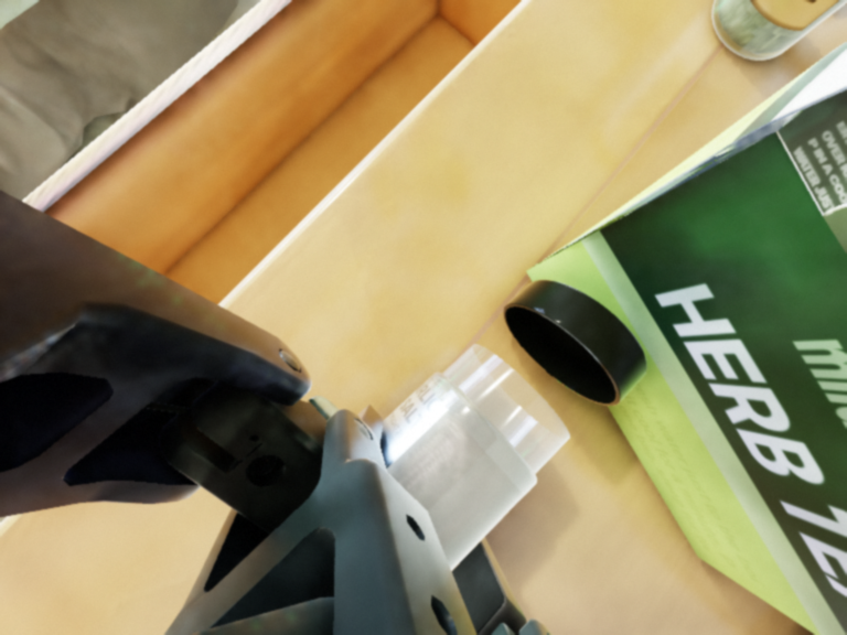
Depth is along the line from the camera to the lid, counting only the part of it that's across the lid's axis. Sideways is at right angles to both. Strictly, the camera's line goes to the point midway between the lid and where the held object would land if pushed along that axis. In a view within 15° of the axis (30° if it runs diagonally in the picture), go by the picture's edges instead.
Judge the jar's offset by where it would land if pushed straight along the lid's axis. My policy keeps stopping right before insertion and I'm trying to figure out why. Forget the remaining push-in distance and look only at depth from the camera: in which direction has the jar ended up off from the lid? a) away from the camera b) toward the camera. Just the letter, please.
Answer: b
